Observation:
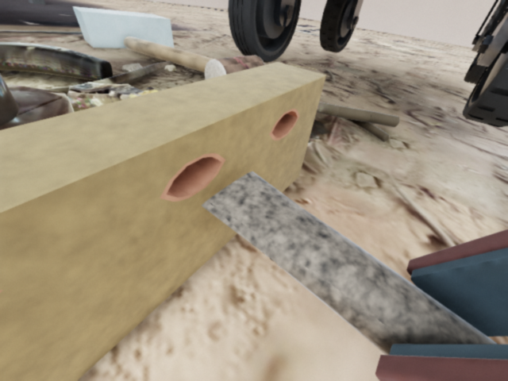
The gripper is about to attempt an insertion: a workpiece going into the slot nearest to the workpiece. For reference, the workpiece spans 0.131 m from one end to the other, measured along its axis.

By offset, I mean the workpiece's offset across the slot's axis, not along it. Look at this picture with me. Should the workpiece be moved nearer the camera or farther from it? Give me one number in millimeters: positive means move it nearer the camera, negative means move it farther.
-2.9 mm
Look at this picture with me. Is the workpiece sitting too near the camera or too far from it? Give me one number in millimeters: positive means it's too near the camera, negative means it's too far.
+2.9 mm
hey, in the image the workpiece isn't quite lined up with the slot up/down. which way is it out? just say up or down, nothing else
up
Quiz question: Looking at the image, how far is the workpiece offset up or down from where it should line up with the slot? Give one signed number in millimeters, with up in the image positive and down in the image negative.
+2.8 mm
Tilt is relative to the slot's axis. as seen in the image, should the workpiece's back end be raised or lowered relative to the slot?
it should be raised.
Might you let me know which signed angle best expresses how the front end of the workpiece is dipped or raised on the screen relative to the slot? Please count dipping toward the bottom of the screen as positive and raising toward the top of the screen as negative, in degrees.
-7°
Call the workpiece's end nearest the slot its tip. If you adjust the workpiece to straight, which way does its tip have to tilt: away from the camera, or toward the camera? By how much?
Away from the camera, 6 degrees
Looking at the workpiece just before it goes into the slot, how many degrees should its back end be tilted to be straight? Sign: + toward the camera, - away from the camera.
+6°
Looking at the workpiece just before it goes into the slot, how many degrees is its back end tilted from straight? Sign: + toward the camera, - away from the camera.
-6°
